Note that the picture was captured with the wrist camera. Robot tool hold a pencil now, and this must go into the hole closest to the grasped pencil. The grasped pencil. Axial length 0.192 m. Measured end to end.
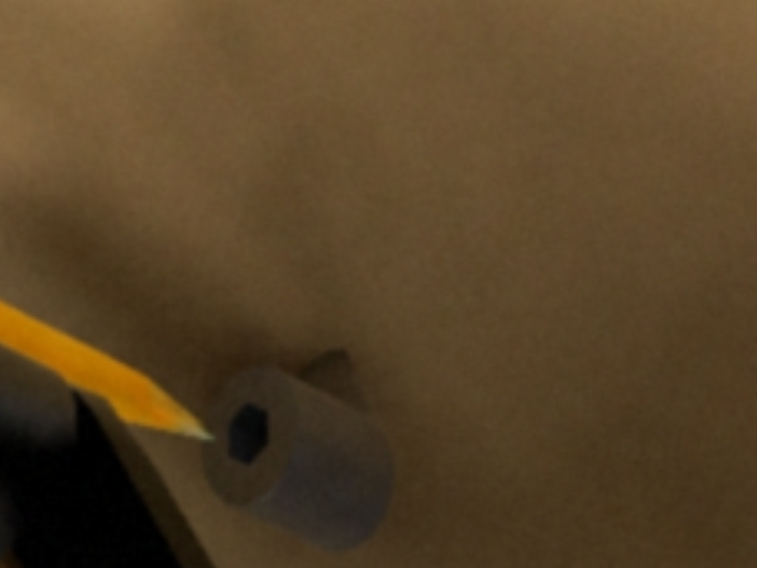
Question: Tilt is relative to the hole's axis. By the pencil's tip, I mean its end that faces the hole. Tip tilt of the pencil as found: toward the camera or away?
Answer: As found, the tip is tilted 7° away from the camera.

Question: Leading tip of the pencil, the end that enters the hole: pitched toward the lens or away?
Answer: Away

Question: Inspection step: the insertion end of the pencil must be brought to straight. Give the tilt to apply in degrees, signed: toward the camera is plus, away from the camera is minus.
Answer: 7°

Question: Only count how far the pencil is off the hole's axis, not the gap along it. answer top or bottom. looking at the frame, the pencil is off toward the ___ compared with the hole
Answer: bottom

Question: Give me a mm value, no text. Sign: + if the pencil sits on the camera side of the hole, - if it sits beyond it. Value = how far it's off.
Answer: 3.0

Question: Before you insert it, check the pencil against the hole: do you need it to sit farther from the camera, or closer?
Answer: Farther
